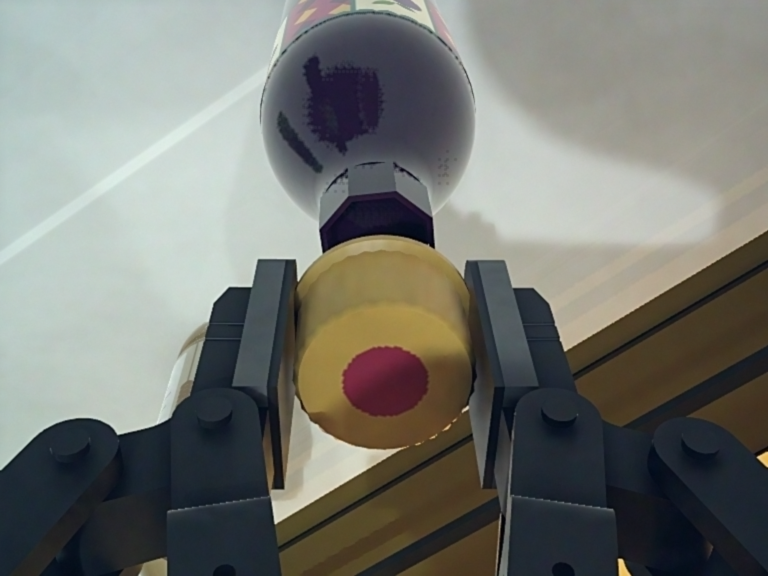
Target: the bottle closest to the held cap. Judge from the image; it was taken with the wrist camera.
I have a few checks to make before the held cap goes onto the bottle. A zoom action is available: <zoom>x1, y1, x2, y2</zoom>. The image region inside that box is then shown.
<zoom>150, 50, 550, 450</zoom>
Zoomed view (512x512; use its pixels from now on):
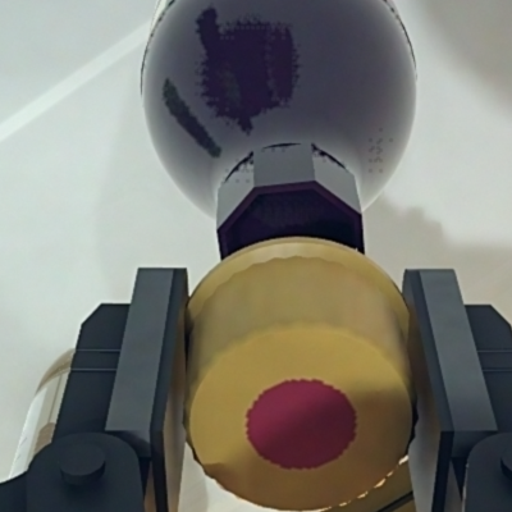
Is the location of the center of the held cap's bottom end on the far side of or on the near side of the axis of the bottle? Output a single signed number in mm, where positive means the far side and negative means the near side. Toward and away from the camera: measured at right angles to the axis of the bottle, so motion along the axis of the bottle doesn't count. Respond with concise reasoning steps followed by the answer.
Leading end at [295, 341], bottle at [292, 250]
Gap along the axis ≈ 32.9 mm
Pushed straight on, it lands at [289, 237]
Its miss has a component of 13.3 px to the near side
Scale that way ≈ 5.32 px/mm
Offset = 13.3 / 5.32 = 2.5 mm
Answer: -2.5
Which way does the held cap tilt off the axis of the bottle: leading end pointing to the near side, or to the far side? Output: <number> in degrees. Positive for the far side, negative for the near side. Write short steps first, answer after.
If it were straight, the held cap would be seen about 32° from end-on
It's seen about 32° from end-on
Its tail end leans 32 - 32 = 0°
Answer: 0
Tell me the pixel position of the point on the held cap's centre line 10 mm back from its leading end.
[298, 381]
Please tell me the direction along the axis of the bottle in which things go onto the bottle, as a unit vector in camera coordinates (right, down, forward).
[-0.03, -0.50, 0.86]
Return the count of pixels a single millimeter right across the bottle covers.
5.9
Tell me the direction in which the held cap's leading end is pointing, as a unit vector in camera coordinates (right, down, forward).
[-0.04, -0.50, 0.87]
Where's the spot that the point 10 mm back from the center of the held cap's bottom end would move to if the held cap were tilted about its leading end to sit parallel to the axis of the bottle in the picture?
[298, 381]
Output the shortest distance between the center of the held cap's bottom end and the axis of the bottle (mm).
2.5
